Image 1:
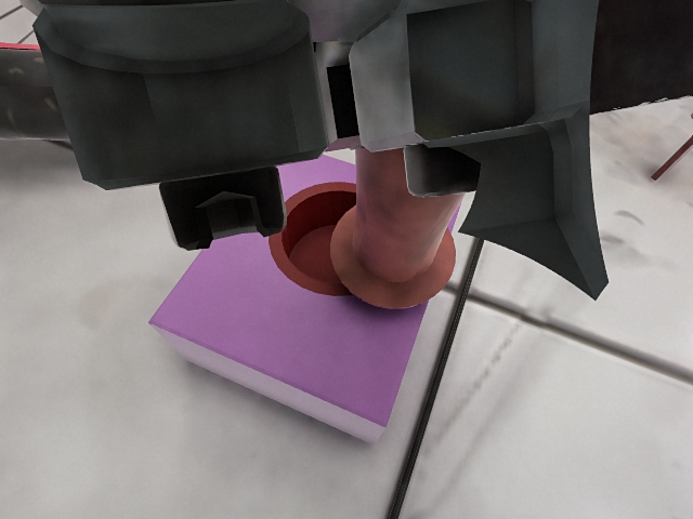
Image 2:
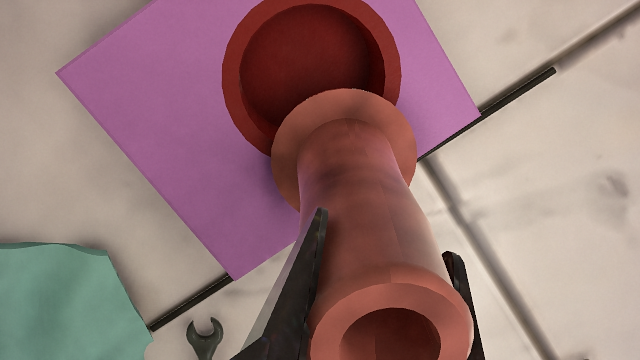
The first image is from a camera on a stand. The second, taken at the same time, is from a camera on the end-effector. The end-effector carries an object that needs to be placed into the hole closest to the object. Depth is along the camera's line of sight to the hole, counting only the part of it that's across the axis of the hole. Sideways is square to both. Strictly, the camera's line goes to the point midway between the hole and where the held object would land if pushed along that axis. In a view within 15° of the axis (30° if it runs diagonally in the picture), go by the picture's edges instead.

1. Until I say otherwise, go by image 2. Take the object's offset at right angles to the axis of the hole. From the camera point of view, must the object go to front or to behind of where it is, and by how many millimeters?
To front, 22.6 mm
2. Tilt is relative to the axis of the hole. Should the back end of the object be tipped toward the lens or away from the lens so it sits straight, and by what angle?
Toward the lens, 2°
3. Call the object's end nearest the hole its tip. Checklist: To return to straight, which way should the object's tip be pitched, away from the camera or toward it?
The tip should be pitched 2° away from the camera.
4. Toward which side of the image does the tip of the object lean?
Right
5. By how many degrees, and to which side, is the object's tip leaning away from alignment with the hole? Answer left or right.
6 degrees, right
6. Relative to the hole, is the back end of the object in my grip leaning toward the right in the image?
No
